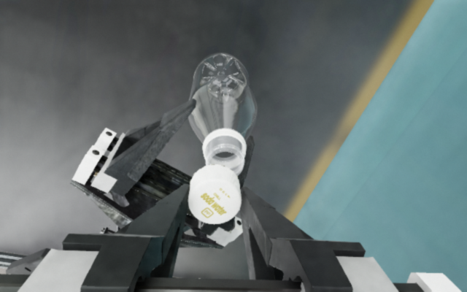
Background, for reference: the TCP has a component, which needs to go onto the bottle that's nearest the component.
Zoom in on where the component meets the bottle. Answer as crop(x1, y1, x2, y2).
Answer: crop(170, 130, 270, 230)
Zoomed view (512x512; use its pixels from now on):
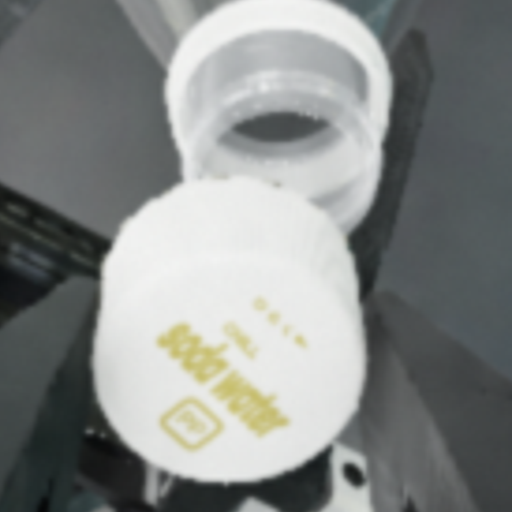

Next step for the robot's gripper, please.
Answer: Tilt the component's rear end 9.3° away from the viewer, pivoting on its leading end. Shift the component 7 mm to the right and 3 mm toward the viewer. Then push it straight on.

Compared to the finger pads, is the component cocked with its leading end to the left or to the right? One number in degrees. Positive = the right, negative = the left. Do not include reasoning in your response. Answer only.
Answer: 0.3

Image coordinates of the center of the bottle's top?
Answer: [283, 182]

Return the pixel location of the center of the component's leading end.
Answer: [230, 288]

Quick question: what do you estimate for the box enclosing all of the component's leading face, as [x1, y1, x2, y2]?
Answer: [101, 173, 357, 394]

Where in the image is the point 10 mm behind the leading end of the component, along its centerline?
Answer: [230, 334]

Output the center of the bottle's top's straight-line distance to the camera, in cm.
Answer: 17.8 cm

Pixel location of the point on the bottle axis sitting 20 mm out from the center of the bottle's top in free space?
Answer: [288, 283]

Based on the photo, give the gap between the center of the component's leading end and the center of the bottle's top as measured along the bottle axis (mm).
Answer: 17

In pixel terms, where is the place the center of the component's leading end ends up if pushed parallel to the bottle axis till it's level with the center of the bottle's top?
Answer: [230, 203]
